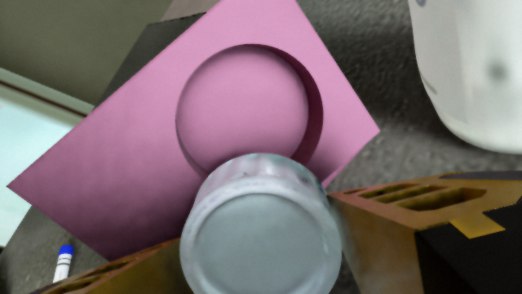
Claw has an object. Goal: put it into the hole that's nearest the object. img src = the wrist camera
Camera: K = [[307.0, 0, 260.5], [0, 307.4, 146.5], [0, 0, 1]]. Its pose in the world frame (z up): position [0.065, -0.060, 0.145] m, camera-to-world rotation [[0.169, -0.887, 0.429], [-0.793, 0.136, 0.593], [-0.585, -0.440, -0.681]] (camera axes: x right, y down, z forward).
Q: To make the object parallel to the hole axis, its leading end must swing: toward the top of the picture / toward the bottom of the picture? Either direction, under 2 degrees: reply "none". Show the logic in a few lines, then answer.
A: Leading end at (262, 220)
20 mm back along its center line: (260, 252)
If it were straight, that would be at (280, 255)
The difference has a component of 4.9 px toward the top of the picture
At about 3.23 px/mm, that's 4.9 / 3.23 = 1.5 mm
Its tail end leans asin(1.5 / 20) = 4° that way, so its leading end points toward the bottom of the picture
So: Up

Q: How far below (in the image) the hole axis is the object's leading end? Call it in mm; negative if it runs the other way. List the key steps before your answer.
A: Leading end at (262, 220), hole at (253, 123)
Gap along the axis ≈ 8.8 mm
Pushed straight in, it lands at (256, 208)
Its miss has a component of 85.1 px toward the bottom of the picture
Scale that way ≈ 2.74 px/mm
Offset = 85.1 / 2.74 = 31.1 mm
So: +31.1

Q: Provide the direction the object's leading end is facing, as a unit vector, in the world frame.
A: [0.60, 0.54, -0.60]

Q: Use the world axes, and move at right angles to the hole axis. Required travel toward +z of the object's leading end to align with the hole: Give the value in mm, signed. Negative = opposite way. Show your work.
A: Move to the right ≈ -0.7 mm, along [0.32, -0.64, -0.70]
Move toward the bottom of the picture ≈ -31.0 mm, along [-0.74, 0.29, -0.61]
z: -0.7 × -0.7 + -31.0 × -0.61 = 19.4 mm
So: +19.4

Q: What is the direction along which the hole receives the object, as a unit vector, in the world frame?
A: [0.59, 0.71, -0.38]

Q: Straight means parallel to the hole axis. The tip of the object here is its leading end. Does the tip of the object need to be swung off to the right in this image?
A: No.

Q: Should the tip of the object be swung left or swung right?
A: It should be swung left.

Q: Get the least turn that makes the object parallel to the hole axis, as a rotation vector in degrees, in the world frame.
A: [13, -7, 6]

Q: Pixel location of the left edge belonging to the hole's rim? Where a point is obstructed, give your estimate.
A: (175, 127)

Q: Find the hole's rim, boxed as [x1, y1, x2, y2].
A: [175, 44, 322, 193]
